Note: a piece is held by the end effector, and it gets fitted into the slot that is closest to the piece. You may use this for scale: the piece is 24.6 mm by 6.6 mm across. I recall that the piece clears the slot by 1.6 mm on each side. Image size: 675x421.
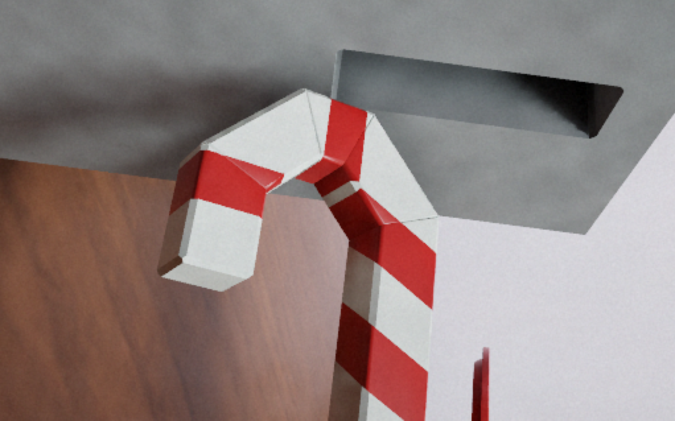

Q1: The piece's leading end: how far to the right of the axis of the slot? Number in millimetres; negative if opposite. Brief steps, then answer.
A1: Leading end at [324, 110], slot at [472, 96]
Gap along the axis ≈ 3.1 mm
Pushed straight in, it lands at [328, 85]
Its miss has a component of 143.9 px to the left
Scale that way ≈ 10.05 px/mm
Offset = 143.9 / 10.05 = 14.3 mm
=> -14.3
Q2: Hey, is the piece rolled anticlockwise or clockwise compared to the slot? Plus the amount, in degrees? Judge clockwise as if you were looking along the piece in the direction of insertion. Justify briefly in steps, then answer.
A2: Across its leading end, its midline runs from [275, 93] to [371, 127]
Matched to the slot, that would run from [270, 103] to [378, 118]
So it's rolled about 25° clockwise
=> Clockwise, 25°
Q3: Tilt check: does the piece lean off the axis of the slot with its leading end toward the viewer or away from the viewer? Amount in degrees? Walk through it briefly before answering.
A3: If it were straight, the piece would be seen about 58° from end-on
It's seen about 63° from end-on
Its rear end leans 63 - 58 = 5° away from the viewer, so its leading end points toward the viewer
=> Toward, 5°
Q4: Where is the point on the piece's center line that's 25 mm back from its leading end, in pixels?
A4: [289, 369]
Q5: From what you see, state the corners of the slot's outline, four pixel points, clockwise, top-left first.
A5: [336, 48], [626, 87], [594, 139], [329, 103]
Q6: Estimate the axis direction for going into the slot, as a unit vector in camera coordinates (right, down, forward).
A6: [0.10, -0.83, 0.55]
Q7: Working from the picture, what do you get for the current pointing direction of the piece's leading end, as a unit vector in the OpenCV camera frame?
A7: [0.11, -0.88, 0.46]
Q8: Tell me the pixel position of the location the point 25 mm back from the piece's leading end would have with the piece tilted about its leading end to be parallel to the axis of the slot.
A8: [289, 362]
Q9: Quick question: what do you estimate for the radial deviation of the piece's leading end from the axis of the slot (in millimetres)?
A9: 14.3 mm
